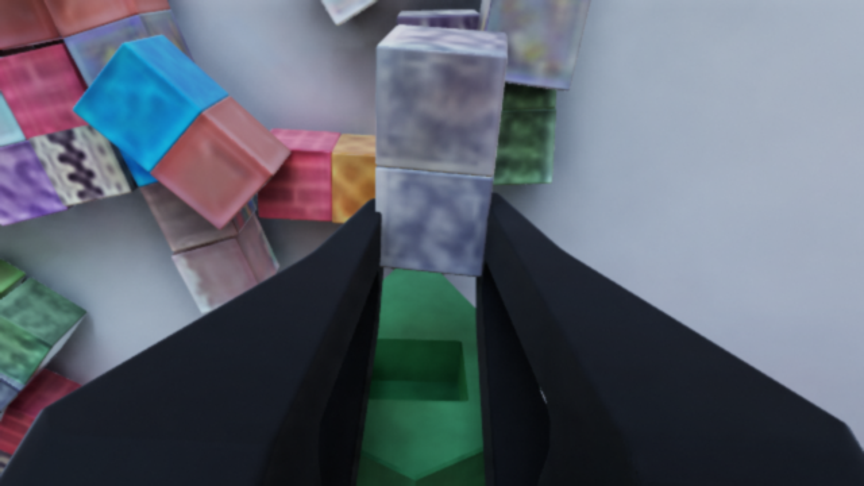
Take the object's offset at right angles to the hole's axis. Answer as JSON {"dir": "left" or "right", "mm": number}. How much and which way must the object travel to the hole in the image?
{"dir": "left", "mm": 2.3}
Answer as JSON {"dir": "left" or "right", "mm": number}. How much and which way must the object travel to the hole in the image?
{"dir": "left", "mm": 2.3}
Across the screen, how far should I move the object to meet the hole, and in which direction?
2.3 mm to the left
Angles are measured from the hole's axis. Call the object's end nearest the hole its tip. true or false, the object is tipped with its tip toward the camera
false
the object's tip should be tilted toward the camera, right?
yes
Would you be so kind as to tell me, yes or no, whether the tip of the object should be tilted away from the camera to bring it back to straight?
No
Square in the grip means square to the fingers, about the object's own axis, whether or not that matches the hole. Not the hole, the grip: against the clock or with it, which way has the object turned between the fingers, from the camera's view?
with
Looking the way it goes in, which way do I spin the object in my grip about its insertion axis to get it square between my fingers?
Counterclockwise
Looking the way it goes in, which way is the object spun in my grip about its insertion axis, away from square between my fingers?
Clockwise
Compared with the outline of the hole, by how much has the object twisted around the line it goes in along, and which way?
Clockwise, 7°.
